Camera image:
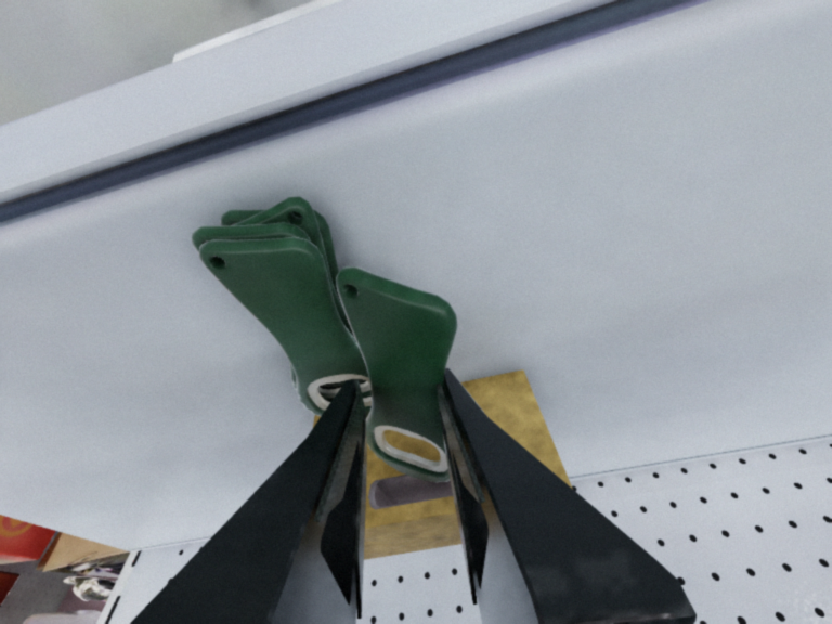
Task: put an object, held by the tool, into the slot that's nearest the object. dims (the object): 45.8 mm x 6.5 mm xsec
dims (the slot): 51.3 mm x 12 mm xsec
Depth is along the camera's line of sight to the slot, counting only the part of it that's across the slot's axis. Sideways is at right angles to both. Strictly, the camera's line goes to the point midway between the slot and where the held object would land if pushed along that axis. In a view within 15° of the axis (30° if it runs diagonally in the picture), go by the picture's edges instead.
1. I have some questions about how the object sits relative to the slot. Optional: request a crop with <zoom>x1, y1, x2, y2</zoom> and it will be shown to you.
<zoom>120, 204, 540, 624</zoom>
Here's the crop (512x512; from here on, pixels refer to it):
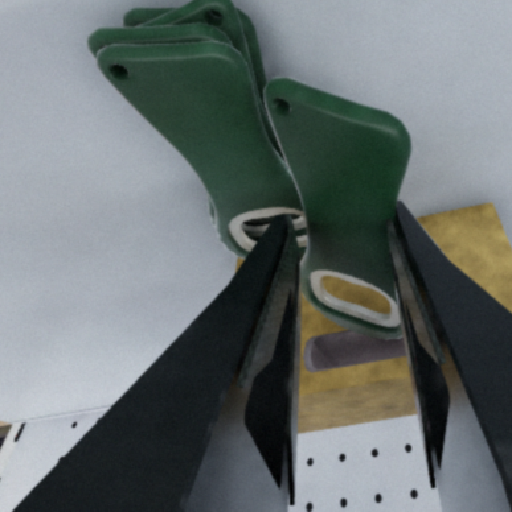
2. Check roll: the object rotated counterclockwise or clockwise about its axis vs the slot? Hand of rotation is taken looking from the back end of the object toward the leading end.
Clockwise
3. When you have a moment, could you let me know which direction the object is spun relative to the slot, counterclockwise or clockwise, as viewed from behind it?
Clockwise
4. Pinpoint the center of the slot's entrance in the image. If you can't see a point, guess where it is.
x=373, y=343
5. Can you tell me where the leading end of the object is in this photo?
x=359, y=328
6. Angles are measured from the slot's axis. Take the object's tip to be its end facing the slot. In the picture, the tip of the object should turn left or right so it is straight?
right
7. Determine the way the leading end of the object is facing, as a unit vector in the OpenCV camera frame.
[0.07, 0.79, 0.61]
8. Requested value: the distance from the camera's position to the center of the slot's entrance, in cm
17.9 cm
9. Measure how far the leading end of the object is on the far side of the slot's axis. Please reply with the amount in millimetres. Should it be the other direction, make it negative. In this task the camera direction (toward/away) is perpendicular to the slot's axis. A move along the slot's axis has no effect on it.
4.2
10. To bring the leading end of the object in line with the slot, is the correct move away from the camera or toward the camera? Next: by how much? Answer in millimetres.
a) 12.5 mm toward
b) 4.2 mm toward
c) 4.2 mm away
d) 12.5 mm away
b
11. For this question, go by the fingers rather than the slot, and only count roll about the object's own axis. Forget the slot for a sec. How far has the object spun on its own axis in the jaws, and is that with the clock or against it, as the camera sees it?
25 degrees with the clock
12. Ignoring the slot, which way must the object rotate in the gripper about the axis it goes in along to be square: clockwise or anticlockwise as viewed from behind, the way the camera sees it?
anticlockwise
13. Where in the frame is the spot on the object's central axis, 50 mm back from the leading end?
x=348, y=249
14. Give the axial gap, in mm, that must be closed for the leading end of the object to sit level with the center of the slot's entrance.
8.1 mm
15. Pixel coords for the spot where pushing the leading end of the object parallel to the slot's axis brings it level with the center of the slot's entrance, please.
x=364, y=336
